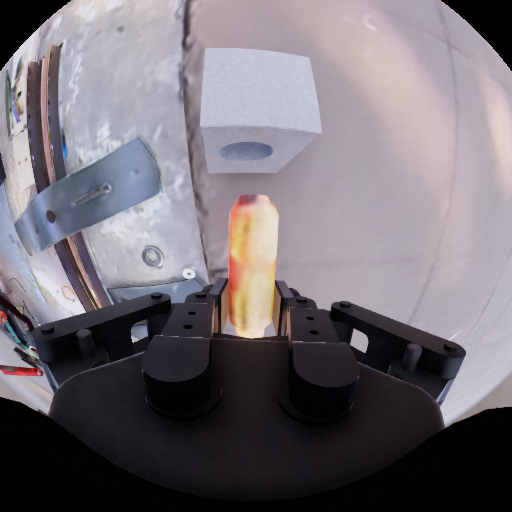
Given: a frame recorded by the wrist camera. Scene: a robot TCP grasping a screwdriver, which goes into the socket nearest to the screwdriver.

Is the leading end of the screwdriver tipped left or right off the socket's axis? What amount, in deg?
right, 4 deg

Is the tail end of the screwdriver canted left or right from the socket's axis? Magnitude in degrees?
left, 4 deg

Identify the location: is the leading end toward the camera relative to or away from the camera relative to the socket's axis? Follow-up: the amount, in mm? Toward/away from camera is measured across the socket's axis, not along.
away, 5.7 mm

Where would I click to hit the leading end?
(254, 196)

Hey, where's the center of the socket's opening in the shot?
(246, 152)

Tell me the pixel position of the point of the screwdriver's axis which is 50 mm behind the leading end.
(251, 284)

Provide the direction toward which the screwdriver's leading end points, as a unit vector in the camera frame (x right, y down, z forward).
[0.04, -0.99, -0.12]

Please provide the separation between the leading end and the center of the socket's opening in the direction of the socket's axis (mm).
25.0 mm

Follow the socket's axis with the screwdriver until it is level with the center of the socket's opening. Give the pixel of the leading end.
(253, 155)

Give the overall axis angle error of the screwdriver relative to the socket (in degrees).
4 deg
